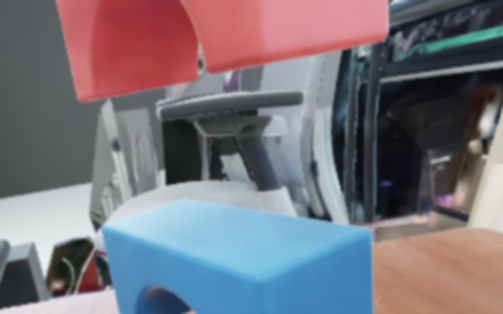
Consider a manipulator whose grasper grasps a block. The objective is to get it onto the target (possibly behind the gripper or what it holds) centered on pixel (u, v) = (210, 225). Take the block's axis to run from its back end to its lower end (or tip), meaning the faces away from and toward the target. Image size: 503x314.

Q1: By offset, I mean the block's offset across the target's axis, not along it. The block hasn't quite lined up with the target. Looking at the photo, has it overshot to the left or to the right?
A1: It has overshot to the right.
